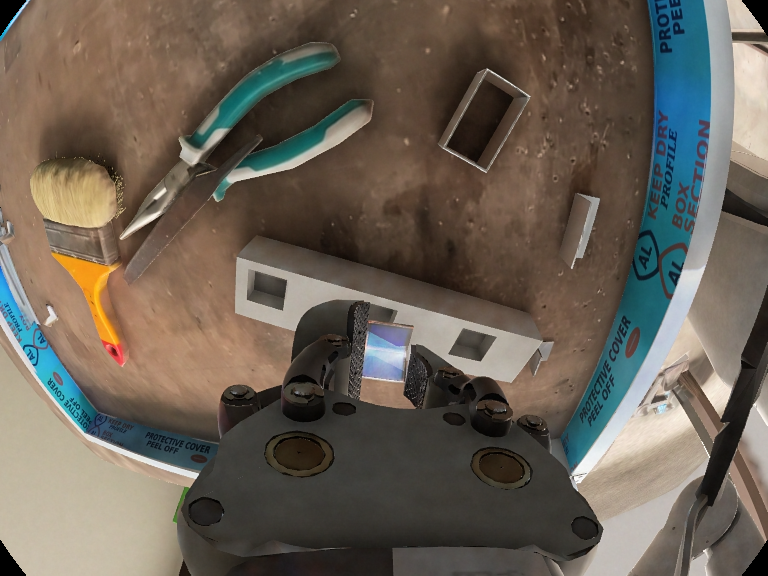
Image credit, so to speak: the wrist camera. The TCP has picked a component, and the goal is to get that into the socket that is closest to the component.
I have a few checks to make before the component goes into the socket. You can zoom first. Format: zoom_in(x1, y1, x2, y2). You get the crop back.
zoom_in(280, 220, 450, 390)
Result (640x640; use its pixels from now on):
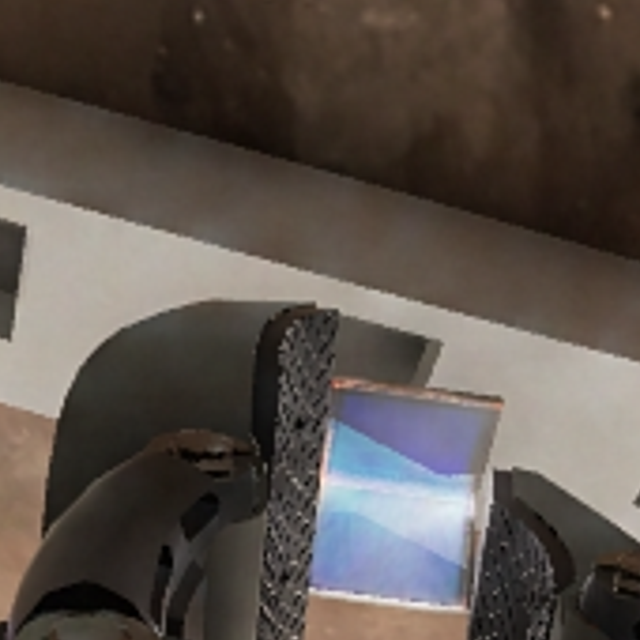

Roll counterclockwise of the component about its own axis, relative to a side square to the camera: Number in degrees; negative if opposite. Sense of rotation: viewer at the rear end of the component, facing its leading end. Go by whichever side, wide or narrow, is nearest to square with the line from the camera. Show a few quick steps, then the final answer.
Across its leading end, its midline runs from (323, 429) to (488, 452)
Square to the camera, that would run from (323, 435) to (489, 446)
So it's rolled about 6° clockwise
So: -6

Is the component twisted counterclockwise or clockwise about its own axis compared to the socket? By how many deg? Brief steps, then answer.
Across its leading end, its midline runs from (323, 429) to (488, 452)
Matched to the socket, that would run from (326, 420) to (484, 460)
So it's rolled about 8° counterclockwise
So: counterclockwise, 8°

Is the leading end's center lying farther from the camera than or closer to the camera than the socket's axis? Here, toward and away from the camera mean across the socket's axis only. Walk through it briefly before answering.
Leading end at (406, 441), socket at (347, 377)
Gap along the axis ≈ 28.0 mm
Pushed straight in, it lands at (413, 315)
Its miss has a component of 67.8 px closer to the camera
Scale that way ≈ 5.39 px/mm
Offset = 67.8 / 5.39 = 12.6 mm
So: closer

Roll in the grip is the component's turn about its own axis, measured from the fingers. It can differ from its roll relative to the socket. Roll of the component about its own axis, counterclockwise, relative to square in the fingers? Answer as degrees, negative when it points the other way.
-2

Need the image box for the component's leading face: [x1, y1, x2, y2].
[316, 372, 503, 502]

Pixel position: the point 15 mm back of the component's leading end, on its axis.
(400, 530)

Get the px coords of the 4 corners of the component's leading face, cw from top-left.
(332, 372), (503, 397), (473, 502), (316, 481)

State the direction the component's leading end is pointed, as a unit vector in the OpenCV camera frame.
[0.06, -0.58, 0.81]

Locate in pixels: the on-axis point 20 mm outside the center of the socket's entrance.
(336, 465)

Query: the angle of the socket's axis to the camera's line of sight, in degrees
38°

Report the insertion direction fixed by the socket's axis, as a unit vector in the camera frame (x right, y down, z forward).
[0.05, -0.53, 0.85]

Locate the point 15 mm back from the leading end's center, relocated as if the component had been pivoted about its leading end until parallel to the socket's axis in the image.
(401, 524)
